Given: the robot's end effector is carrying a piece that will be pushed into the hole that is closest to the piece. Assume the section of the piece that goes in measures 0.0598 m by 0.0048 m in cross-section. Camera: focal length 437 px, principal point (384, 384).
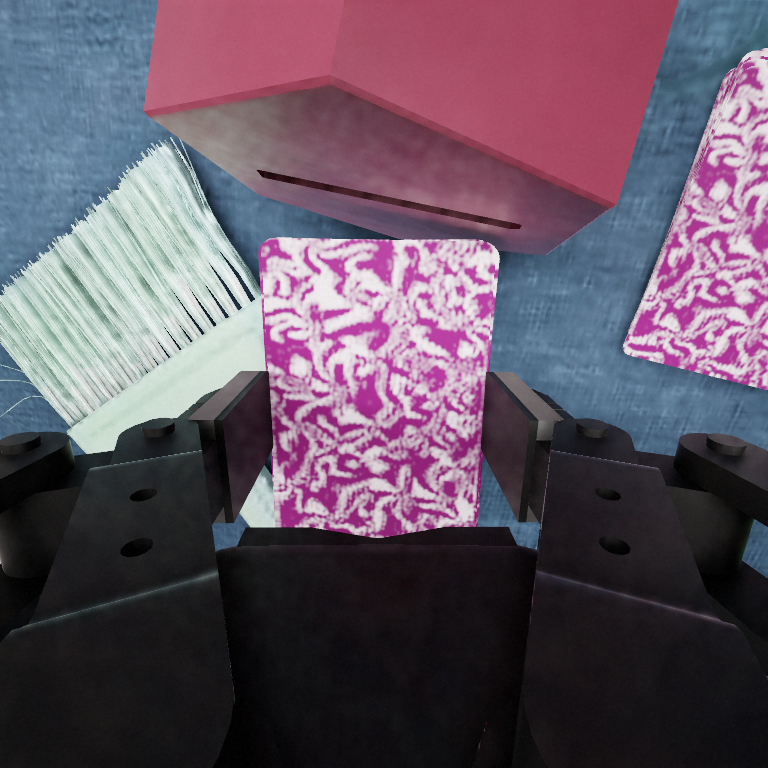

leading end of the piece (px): (378, 238)
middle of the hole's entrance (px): (384, 199)
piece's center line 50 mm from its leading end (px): (377, 429)
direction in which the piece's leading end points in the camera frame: [0.01, -0.96, -0.27]
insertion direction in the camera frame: [0.23, -0.96, -0.16]

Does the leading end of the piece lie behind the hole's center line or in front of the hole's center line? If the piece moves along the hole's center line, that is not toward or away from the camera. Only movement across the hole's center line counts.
behind

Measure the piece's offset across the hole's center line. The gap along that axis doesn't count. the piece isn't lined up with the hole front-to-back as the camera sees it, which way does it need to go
forward, toward the camera

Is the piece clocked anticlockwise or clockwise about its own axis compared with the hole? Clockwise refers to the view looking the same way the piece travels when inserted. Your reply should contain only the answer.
clockwise

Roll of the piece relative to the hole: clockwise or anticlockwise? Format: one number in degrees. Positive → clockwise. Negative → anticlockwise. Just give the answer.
8.7

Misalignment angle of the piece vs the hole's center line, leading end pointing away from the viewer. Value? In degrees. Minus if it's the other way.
-5.7

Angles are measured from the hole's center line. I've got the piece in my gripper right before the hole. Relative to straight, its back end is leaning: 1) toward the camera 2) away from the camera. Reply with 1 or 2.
2
